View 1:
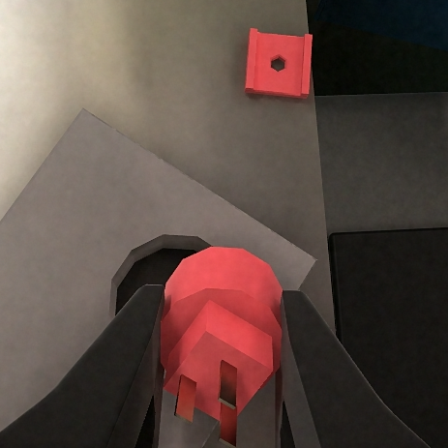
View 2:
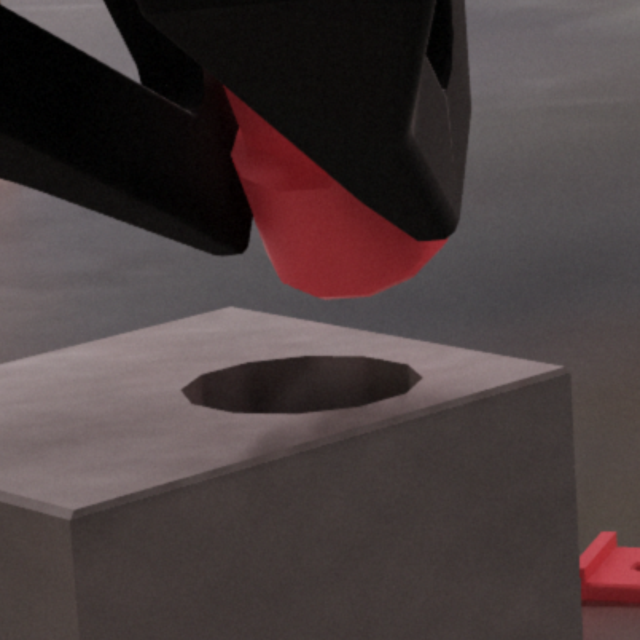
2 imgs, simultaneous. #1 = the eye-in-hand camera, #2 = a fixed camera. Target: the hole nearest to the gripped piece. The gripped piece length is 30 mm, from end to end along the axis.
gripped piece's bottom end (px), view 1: [223, 297]
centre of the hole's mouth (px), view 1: [176, 300]
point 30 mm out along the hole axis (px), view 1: [179, 284]
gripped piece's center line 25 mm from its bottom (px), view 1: [216, 396]
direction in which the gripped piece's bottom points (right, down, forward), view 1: [0.02, -0.33, 0.95]
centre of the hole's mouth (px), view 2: [301, 383]
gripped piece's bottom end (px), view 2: [364, 237]
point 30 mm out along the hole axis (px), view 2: [280, 56]
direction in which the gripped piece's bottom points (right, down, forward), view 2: [0.27, 0.72, 0.64]
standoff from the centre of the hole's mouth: 13.6 mm
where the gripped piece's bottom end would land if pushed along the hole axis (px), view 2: [372, 385]
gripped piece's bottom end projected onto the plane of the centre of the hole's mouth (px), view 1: [218, 303]
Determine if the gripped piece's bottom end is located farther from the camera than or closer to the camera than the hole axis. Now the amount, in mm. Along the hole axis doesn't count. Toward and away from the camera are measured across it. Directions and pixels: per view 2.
closer, 2.2 mm
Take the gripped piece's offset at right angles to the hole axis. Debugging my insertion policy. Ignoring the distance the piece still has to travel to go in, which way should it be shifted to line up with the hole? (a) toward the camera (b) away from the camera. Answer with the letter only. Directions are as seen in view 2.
b
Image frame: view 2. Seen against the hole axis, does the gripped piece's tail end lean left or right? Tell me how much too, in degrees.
left, 13°
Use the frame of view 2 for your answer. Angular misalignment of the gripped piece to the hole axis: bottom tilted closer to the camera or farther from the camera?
farther
